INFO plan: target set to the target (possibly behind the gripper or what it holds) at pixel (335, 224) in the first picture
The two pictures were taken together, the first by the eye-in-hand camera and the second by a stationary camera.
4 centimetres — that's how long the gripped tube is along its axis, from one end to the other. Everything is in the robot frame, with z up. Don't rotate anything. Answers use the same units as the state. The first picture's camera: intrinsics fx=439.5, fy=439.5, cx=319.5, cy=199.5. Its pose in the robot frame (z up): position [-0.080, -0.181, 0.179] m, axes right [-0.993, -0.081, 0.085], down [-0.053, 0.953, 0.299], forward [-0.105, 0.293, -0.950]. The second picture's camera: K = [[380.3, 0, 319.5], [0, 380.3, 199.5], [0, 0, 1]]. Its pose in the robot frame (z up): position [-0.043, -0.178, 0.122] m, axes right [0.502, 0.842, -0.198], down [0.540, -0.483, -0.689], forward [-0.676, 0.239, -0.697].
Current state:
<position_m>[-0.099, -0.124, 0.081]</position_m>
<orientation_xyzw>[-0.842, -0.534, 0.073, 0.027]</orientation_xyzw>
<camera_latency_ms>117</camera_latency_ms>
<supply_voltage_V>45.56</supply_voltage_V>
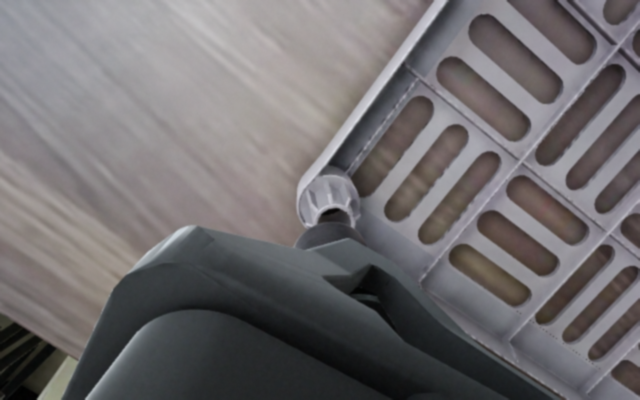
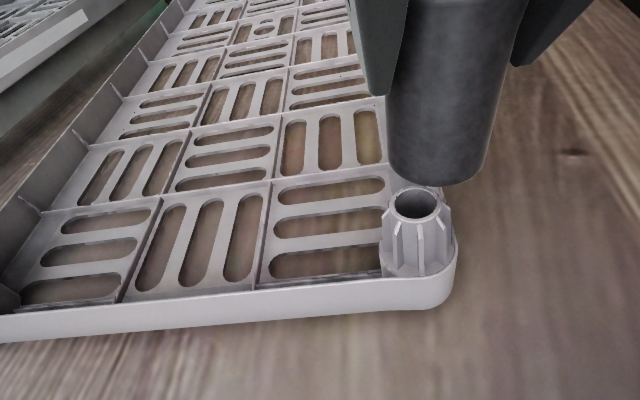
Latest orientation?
[-0.842, -0.534, 0.073, 0.027]
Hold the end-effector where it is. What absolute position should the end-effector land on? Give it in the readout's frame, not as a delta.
[-0.099, -0.124, 0.081]
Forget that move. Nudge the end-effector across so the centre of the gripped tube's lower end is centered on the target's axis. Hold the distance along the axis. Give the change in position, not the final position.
[-0.003, -0.004, 0.000]
